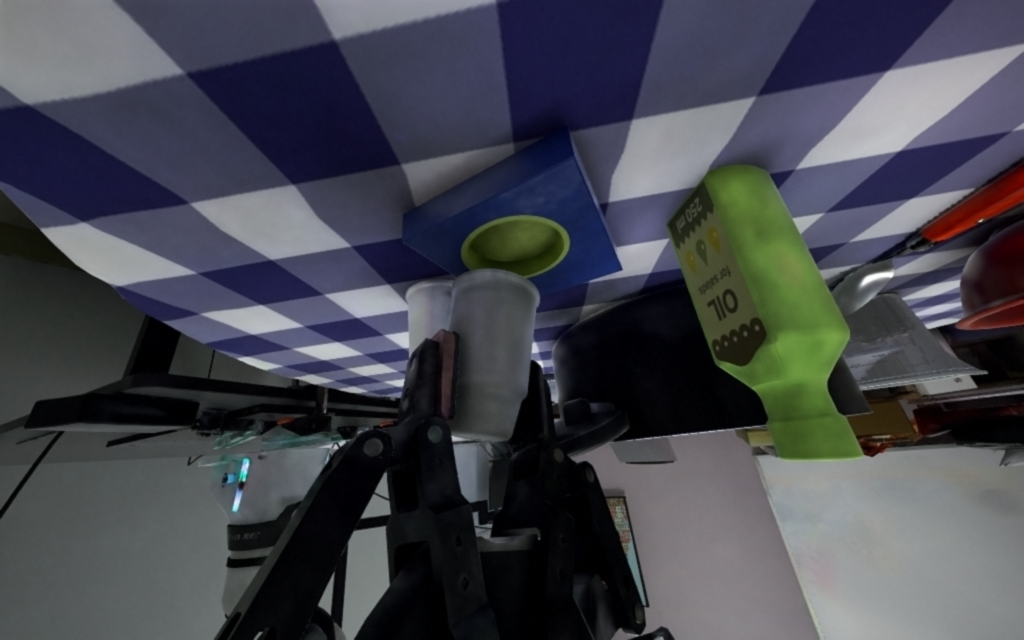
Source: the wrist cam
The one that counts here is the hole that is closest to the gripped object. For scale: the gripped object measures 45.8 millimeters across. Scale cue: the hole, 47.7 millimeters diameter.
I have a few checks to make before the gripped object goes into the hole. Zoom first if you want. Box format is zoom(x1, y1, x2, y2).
zoom(280, 130, 660, 510)
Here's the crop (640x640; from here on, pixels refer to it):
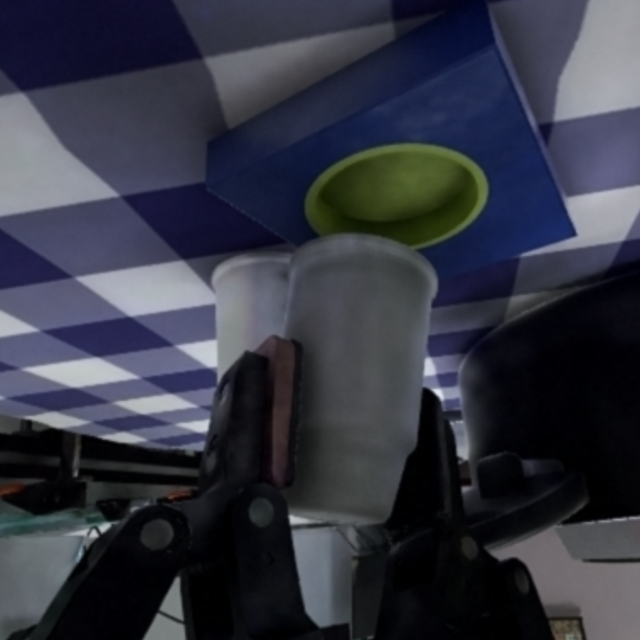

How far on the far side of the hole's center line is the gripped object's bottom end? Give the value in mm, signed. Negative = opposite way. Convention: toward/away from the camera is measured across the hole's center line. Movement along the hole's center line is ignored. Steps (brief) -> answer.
Leading end at (363, 278), hole at (396, 206)
Gap along the axis ≈ 14.2 mm
Pushed straight in, it lands at (359, 238)
Its miss has a component of 26.8 px further from the camera
Scale that way ≈ 1.8 px/mm
Offset = 26.8 / 1.8 = 14.9 mm
Answer: 14.9

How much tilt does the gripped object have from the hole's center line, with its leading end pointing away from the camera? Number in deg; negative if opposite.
6

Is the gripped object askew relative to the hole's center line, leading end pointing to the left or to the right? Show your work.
Leading end at (363, 278)
50 mm back along its center line: (342, 438)
If it were straight, that would be at (379, 441)
The difference has a component of 34.9 px to the left
At about 3.73 px/mm, that's 34.9 / 3.73 = 9.4 mm
Its rear end leans asin(9.4 / 50) = 11° that way, so its leading end points to the right
Answer: Right

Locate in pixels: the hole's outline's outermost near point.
(394, 152)

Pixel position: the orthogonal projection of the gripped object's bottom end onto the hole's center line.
(402, 249)
